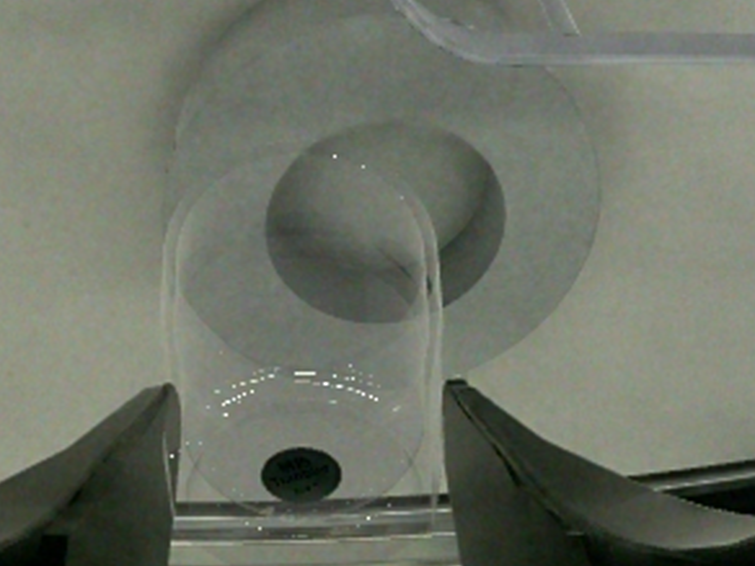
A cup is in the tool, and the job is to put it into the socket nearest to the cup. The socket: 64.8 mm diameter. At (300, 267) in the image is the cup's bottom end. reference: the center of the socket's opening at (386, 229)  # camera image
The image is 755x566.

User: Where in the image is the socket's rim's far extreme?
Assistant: (394, 322)

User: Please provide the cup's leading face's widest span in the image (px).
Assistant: 274 px

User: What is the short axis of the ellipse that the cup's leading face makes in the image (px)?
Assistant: 233 px

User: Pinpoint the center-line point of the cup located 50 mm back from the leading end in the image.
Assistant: (302, 411)

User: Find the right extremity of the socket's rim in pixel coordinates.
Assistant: (505, 215)

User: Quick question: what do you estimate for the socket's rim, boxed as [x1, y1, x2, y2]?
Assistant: [264, 119, 505, 323]

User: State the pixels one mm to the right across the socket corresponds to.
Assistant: 3.7

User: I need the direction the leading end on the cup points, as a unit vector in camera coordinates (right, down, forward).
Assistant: [-0.01, -0.48, 0.88]

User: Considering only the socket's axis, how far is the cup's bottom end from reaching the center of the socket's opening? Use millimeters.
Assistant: 28.1 mm

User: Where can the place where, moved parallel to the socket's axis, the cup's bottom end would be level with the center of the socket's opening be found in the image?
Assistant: (298, 203)

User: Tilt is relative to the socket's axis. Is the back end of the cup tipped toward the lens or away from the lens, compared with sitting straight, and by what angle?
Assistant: Toward the lens, 4.0°

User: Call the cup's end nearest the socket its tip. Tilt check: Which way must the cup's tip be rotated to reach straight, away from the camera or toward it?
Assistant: The tip must be rotated 4.0° toward the camera.

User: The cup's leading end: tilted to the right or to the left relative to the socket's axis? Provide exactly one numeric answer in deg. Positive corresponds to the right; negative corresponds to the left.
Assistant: 0.3

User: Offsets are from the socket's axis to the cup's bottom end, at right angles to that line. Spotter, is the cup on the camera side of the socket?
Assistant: Yes

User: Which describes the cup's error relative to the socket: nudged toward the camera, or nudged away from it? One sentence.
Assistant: It's nudged toward the camera.

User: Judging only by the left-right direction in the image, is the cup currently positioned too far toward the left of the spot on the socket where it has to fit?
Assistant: Yes

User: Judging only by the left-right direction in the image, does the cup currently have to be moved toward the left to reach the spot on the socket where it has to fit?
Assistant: No
